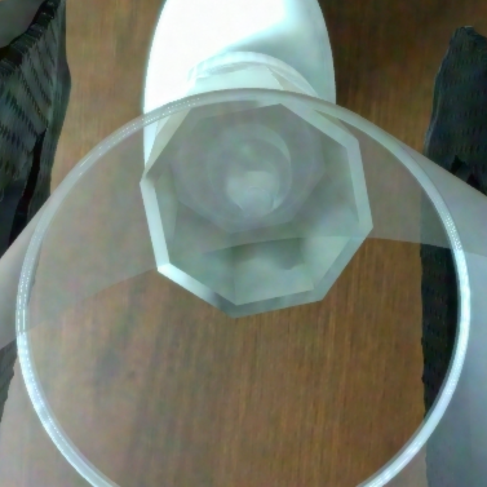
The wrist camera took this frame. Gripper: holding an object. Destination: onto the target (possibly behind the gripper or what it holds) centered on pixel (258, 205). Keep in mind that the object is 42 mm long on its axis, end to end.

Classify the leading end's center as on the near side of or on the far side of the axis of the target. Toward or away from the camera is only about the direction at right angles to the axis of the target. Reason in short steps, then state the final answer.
Leading end at [249, 314], target at [258, 205]
Gap along the axis ≈ 31.7 mm
Pushed straight on, it lands at [234, 193]
Its miss has a component of 15.8 px to the near side
Scale that way ≈ 9.04 px/mm
Offset = 15.8 / 9.04 = 1.7 mm
Final answer: Near side

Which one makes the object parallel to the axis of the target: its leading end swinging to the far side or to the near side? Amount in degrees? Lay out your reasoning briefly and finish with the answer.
If it were straight, the object would be seen about 23° from end-on
It's seen about 21° from end-on
Its rear end leans 23 - 21 = 2° to the near side, so its leading end points to the far side
Final answer: 2° to the near side
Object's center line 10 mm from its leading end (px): [260, 379]
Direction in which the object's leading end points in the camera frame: [-0.09, -0.06, 0.99]
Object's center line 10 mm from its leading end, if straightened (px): [258, 387]
